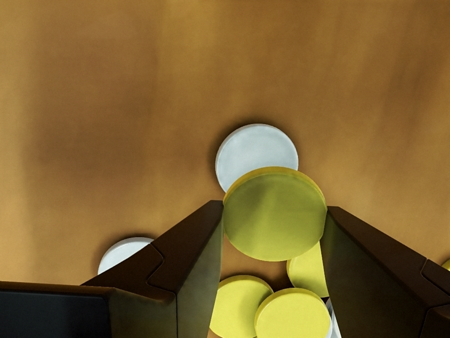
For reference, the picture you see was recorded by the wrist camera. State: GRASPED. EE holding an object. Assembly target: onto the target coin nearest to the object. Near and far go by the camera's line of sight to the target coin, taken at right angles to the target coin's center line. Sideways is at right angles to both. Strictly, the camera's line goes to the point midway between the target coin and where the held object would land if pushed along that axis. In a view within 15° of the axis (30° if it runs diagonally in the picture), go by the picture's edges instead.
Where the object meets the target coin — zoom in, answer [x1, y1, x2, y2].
[130, 50, 370, 290]
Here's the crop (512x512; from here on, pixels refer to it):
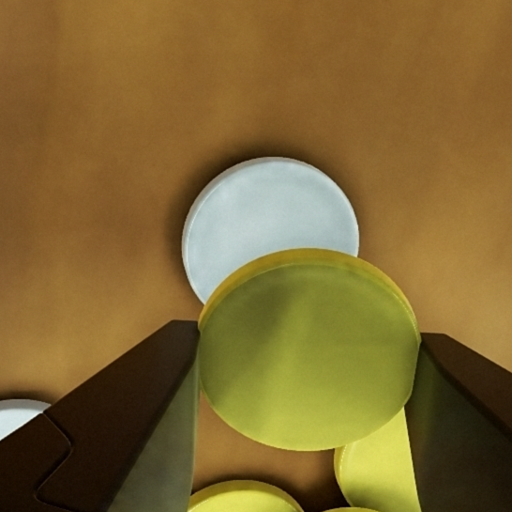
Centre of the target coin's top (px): [272, 249]
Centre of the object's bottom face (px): [305, 346]
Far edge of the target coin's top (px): [313, 319]
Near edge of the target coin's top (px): [228, 174]
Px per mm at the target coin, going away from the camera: 5.9
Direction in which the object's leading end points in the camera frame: [0.06, -0.44, 0.90]
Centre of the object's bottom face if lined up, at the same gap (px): [316, 319]
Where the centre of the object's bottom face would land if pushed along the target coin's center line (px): [264, 271]

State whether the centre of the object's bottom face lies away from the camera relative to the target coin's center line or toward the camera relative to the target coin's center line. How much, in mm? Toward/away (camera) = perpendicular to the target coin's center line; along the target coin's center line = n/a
Away, 2.5 mm

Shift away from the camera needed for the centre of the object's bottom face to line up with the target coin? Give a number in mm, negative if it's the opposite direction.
-2.5

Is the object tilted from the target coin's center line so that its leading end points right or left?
Right

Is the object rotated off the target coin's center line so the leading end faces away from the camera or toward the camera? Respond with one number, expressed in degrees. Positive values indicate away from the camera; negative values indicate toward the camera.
-1
